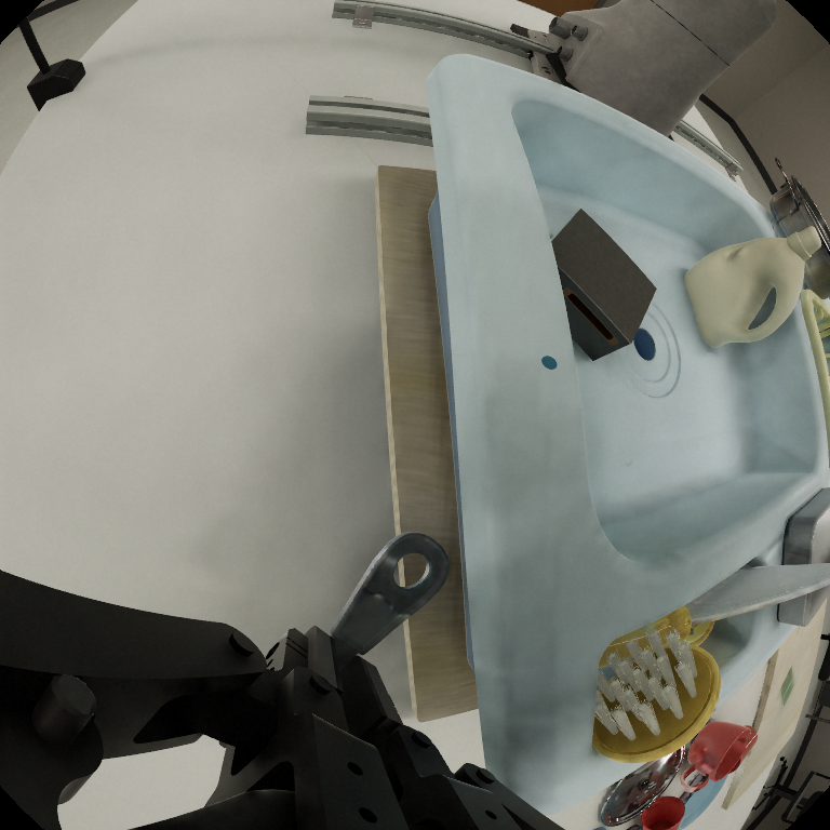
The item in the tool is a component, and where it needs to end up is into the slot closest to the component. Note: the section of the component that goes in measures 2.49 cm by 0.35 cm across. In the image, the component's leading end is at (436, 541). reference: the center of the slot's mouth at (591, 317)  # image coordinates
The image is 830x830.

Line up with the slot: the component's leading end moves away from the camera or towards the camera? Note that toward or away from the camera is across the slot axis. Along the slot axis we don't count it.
Towards

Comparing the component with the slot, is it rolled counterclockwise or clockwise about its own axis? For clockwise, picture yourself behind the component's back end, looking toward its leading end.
Clockwise

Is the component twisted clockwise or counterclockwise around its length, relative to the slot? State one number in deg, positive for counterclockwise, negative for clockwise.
-12

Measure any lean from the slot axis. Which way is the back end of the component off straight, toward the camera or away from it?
Toward the camera, by 4°.

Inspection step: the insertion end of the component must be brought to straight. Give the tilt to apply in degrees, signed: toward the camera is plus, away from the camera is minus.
4°

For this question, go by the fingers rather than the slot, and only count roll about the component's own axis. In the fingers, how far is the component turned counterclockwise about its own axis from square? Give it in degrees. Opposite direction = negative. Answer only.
-11
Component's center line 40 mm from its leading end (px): (355, 636)
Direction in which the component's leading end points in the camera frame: [0.62, -0.69, 0.36]
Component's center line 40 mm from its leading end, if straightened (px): (357, 635)
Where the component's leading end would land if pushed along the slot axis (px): (586, 328)
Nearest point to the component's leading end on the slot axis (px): (435, 538)
